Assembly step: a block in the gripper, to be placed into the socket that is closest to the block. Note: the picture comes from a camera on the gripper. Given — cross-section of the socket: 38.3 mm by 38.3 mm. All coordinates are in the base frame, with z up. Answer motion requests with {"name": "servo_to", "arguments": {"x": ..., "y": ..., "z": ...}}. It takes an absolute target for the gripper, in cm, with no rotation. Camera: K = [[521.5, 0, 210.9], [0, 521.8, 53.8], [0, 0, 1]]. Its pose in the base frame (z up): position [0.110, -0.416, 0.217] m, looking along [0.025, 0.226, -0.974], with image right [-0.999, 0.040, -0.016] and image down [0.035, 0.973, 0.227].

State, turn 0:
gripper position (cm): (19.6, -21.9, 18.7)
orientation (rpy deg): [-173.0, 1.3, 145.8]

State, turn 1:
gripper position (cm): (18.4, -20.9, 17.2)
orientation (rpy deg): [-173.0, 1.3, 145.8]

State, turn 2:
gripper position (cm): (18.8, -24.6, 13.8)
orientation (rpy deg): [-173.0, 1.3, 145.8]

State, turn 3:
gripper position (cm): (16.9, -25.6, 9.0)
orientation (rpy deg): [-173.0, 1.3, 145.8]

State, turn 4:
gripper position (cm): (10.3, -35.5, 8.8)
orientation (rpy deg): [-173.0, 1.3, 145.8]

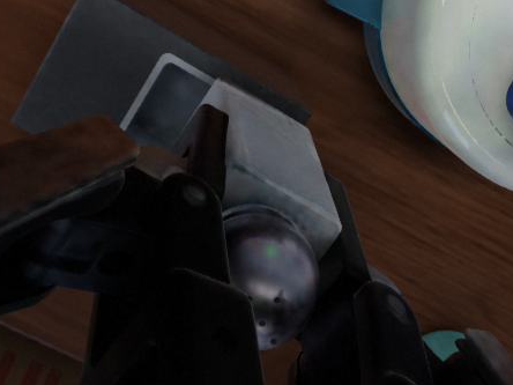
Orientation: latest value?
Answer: [-173.0, 1.3, 145.8]
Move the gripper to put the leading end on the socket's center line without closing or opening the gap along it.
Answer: {"name": "servo_to", "arguments": {"x": 11.9, "y": -35.6, "z": 8.8}}
